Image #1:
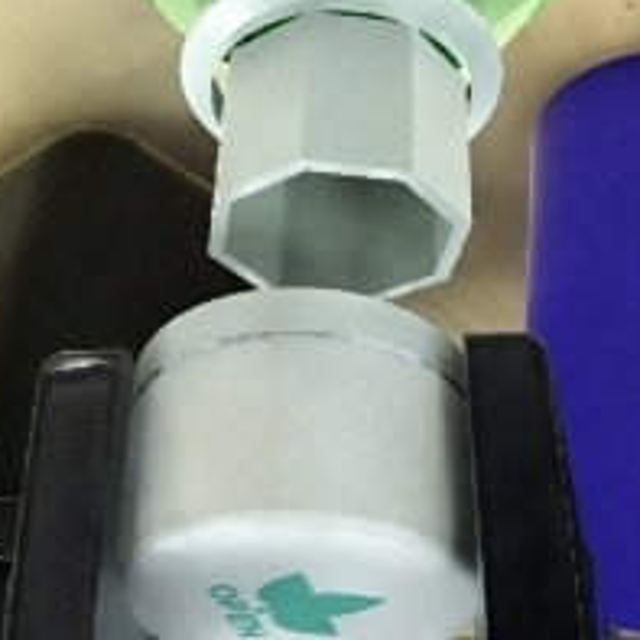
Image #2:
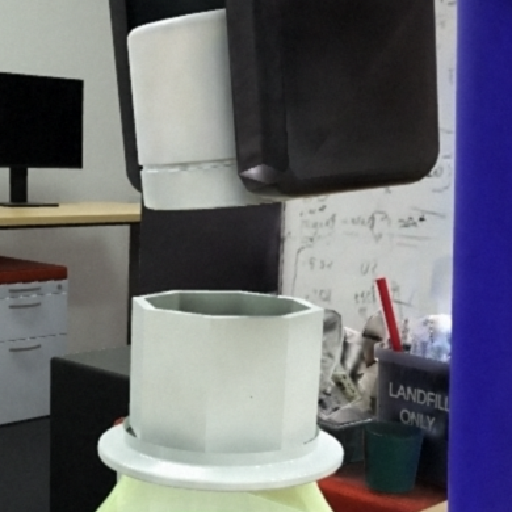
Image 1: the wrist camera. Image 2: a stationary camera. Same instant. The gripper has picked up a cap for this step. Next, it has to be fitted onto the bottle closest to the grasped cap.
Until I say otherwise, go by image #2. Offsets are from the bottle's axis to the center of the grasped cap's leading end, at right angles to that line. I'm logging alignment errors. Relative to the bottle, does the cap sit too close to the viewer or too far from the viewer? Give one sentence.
It sits too close to the viewer.
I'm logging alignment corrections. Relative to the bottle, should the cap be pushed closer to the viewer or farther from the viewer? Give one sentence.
It should be pushed farther from the viewer.
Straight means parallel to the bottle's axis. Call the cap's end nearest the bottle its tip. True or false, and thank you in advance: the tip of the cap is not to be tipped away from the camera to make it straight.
True
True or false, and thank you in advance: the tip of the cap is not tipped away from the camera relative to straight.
False
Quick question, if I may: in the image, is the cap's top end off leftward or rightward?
It is off 8° leftward.
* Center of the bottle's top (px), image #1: (336, 239)
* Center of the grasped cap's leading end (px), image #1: (304, 392)
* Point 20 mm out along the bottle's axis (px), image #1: (329, 440)
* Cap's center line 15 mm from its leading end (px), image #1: (300, 544)
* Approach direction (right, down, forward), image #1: [0.01, -0.82, 0.58]
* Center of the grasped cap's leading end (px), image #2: (263, 194)
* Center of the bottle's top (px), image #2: (226, 303)
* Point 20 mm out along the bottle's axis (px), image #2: (234, 142)
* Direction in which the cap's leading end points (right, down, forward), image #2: [0.11, 0.96, 0.25]
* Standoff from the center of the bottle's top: 13.9 mm
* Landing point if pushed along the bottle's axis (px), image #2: (258, 305)
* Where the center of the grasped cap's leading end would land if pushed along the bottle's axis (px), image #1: (310, 258)
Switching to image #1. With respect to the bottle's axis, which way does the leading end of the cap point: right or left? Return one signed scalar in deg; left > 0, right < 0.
1
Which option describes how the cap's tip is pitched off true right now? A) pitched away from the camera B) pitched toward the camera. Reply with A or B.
A
